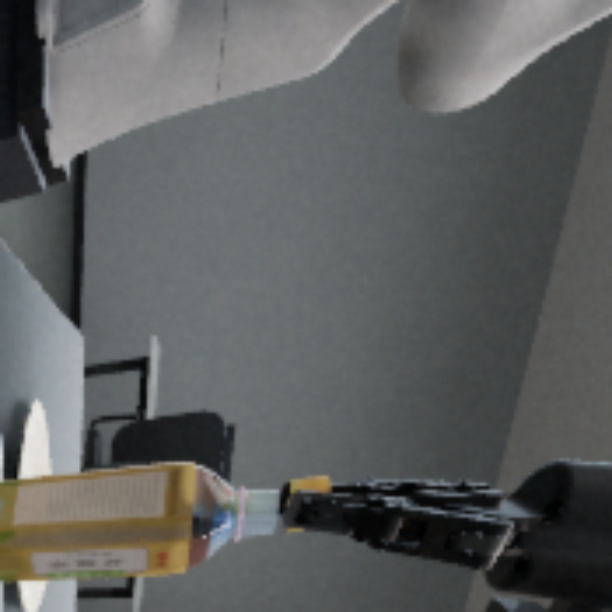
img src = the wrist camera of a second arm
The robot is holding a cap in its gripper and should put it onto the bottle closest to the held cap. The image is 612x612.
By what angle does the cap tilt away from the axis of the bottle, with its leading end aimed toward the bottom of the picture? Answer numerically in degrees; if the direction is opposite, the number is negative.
4
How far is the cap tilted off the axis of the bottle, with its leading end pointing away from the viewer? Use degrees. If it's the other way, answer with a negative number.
2
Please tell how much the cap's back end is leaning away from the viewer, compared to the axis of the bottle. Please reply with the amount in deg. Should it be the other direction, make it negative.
-2
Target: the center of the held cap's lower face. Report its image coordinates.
(287, 507)
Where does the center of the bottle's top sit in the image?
(275, 511)
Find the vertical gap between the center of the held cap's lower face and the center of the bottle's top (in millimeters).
8 mm
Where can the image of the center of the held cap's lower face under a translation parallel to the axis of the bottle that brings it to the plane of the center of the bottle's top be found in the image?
(274, 508)
